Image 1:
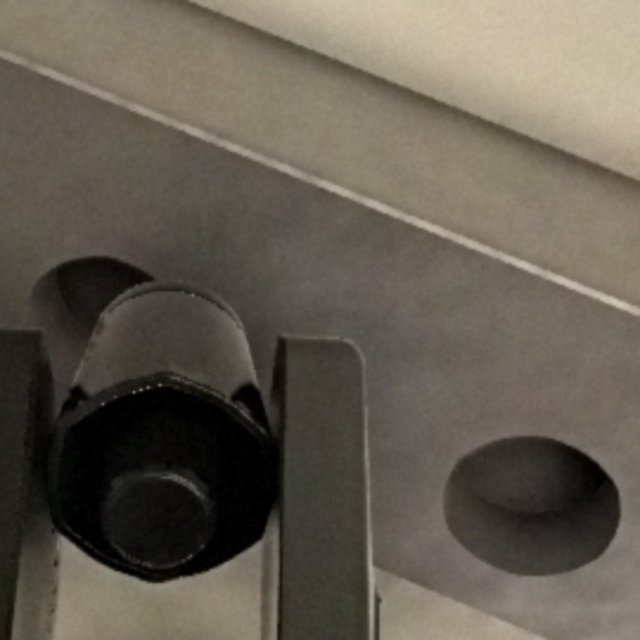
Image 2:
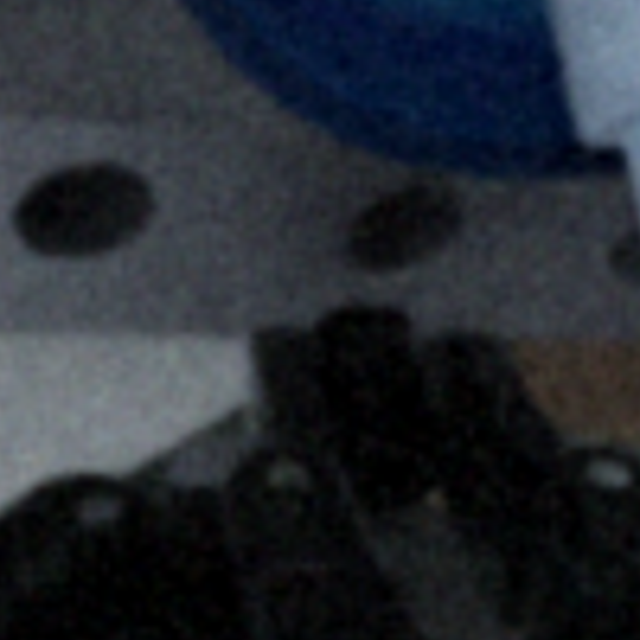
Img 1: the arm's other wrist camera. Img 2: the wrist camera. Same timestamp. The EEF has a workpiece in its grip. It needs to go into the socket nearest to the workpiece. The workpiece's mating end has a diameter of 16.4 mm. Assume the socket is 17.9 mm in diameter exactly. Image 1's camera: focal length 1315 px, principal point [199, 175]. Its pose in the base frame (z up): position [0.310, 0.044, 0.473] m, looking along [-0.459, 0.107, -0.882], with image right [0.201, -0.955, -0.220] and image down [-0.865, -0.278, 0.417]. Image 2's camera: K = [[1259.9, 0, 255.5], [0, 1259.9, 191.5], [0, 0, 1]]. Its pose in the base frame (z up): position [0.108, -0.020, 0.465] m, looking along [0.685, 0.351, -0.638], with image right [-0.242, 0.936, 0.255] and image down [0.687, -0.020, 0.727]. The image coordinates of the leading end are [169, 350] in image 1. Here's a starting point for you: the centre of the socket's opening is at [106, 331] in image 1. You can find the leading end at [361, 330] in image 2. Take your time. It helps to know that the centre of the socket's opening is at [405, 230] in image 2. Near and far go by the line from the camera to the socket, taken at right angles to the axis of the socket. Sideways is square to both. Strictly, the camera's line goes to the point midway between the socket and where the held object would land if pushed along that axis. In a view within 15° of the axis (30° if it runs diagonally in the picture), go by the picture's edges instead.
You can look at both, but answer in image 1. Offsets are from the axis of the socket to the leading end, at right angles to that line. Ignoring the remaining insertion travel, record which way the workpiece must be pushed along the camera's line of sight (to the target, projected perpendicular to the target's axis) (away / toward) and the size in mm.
Away, 9.4 mm
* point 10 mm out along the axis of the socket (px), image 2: [429, 284]

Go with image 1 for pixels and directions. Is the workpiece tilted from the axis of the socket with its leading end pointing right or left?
left
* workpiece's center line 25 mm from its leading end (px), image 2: [378, 501]

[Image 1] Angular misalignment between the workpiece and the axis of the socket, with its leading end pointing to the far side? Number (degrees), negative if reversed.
+10.4
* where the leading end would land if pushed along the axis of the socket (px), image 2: [337, 268]
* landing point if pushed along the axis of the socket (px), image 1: [195, 291]
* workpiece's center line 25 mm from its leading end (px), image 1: [159, 499]

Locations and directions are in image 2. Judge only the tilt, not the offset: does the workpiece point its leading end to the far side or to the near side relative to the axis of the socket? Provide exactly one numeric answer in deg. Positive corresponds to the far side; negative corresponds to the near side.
-1.5

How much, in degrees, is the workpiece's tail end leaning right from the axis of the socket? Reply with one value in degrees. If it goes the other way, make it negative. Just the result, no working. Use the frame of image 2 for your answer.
-13.4

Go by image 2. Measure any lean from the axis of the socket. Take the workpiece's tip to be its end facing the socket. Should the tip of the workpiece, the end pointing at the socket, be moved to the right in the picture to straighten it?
No
